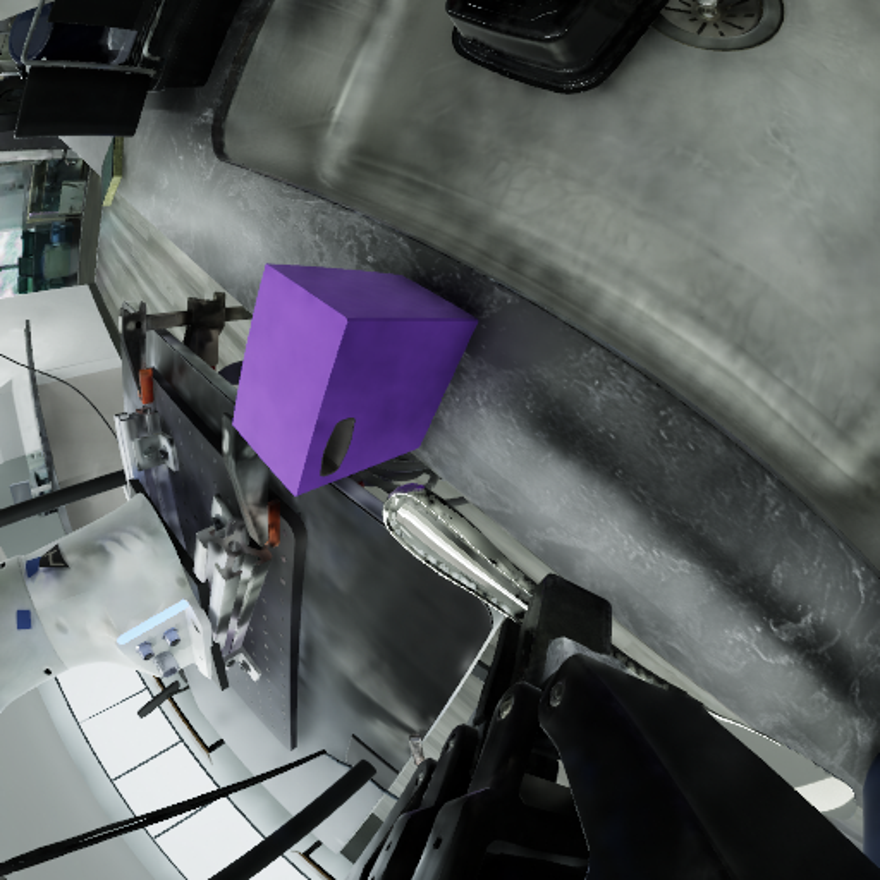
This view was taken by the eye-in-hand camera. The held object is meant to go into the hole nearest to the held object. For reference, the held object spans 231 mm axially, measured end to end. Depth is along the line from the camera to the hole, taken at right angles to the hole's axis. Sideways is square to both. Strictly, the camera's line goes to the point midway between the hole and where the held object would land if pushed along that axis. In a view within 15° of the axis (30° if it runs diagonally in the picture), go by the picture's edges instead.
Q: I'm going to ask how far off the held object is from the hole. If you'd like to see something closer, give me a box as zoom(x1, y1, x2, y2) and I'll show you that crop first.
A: zoom(270, 390, 560, 680)
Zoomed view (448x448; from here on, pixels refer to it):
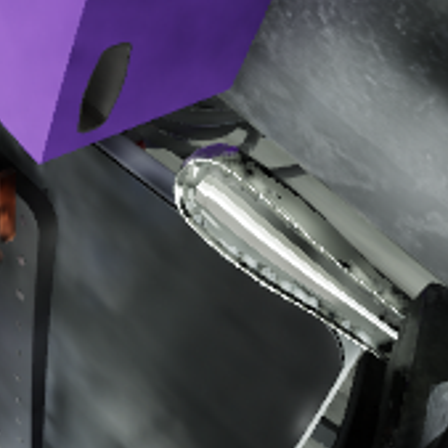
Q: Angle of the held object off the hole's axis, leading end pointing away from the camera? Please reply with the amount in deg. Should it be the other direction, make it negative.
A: -3
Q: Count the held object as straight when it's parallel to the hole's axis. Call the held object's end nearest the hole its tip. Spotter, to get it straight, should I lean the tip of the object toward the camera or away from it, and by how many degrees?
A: Away from the camera, 3°
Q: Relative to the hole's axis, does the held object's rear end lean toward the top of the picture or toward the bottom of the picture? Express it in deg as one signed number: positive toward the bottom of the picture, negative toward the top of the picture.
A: -3
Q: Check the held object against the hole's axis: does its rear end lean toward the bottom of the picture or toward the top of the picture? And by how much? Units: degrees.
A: up, 3 degrees
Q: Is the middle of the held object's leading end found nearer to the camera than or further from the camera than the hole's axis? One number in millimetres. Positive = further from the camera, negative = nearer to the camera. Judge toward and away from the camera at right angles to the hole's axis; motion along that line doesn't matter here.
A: 0
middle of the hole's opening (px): (103, 89)
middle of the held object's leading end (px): (185, 164)
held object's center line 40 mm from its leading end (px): (347, 294)
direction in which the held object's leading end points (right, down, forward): [-0.77, -0.57, 0.29]
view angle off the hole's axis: 59 degrees
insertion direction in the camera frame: [-0.73, -0.58, 0.36]
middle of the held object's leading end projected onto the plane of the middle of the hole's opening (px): (103, 89)
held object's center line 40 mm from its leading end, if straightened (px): (341, 301)
